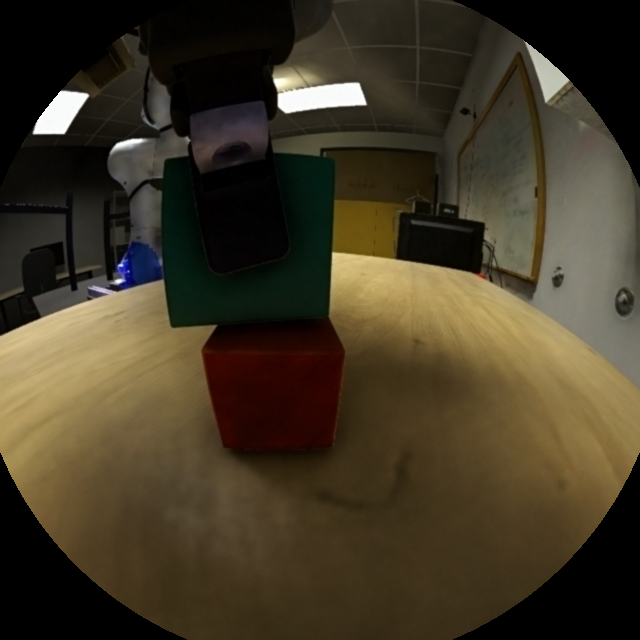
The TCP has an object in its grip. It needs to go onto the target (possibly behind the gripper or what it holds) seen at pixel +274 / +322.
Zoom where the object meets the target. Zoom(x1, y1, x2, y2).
zoom(110, 70, 440, 400)
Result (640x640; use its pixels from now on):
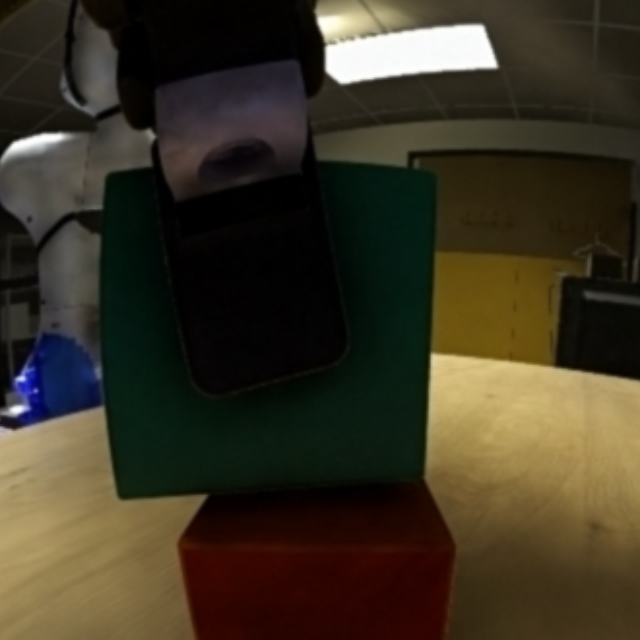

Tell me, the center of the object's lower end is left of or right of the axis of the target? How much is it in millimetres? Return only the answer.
9 mm left

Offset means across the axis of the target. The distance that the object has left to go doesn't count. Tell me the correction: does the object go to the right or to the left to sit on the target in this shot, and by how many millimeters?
To the right, 9 millimeters

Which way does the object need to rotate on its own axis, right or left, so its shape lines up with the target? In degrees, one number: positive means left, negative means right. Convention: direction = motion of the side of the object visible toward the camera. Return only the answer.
9

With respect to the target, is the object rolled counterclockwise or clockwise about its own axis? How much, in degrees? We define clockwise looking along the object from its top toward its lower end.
9 degrees counterclockwise

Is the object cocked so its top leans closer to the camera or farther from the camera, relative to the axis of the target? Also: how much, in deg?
1 degree farther

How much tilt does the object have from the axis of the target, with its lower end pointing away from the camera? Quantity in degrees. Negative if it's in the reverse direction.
-1

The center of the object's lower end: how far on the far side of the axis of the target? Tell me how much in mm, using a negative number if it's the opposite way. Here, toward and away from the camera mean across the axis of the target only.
19

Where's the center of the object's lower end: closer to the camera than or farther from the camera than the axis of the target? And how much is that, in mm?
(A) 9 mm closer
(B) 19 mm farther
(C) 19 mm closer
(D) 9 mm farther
B

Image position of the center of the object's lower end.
[270, 450]

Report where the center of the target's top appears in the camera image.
[319, 489]

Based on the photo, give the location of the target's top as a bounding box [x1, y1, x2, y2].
[170, 455, 461, 542]

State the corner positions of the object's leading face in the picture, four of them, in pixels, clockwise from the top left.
[174, 431], [366, 420], [428, 481], [116, 503]

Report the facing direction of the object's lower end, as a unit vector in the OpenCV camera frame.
[-0.03, 0.94, 0.33]

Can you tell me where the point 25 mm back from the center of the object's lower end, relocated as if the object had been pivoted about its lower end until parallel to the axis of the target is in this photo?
[269, 326]

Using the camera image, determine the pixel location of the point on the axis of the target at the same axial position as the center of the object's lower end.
[319, 480]

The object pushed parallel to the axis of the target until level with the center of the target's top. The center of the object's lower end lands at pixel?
[270, 457]
